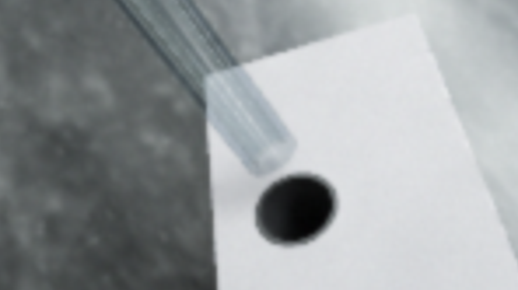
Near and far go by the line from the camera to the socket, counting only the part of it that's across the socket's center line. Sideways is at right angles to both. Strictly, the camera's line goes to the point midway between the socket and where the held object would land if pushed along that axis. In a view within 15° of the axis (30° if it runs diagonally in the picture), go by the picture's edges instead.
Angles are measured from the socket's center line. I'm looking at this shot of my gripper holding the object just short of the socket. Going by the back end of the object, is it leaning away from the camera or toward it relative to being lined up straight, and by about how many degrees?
Away from the camera, 21°

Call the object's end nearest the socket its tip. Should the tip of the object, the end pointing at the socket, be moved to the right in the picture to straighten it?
No

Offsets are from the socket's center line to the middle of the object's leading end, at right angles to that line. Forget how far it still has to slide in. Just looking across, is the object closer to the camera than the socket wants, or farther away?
farther away
